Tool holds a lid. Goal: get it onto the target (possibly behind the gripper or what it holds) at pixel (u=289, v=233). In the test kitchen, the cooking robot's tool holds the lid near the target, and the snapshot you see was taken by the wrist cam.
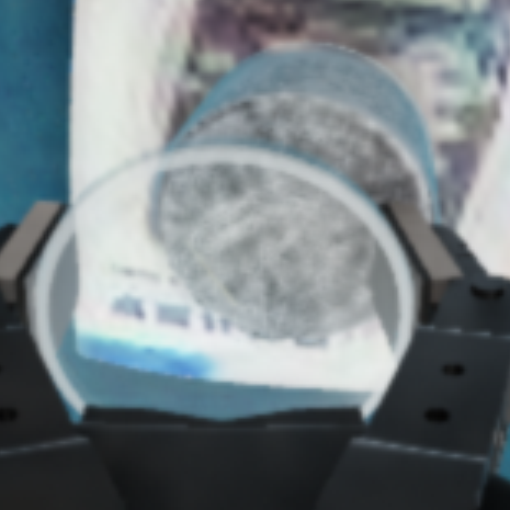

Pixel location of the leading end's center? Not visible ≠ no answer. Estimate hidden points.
(224, 307)

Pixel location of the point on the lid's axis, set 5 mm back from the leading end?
(223, 321)

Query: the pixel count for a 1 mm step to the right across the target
5.2

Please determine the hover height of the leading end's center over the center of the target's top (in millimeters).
28.8

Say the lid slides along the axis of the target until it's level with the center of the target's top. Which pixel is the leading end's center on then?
(253, 230)

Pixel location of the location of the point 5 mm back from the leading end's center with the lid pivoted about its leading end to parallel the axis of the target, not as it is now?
(217, 324)

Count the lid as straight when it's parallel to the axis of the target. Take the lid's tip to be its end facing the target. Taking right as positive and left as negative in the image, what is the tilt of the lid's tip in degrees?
-9°

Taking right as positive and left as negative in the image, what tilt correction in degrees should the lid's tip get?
9°

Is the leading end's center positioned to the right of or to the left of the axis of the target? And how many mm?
6.8 mm left

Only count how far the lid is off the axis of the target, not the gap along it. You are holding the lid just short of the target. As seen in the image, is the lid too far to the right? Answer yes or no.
No

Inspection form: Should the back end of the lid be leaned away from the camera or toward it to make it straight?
The back end should be leaned 8° away from the camera.

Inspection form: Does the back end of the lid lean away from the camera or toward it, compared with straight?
The back end leans 8° toward the camera.
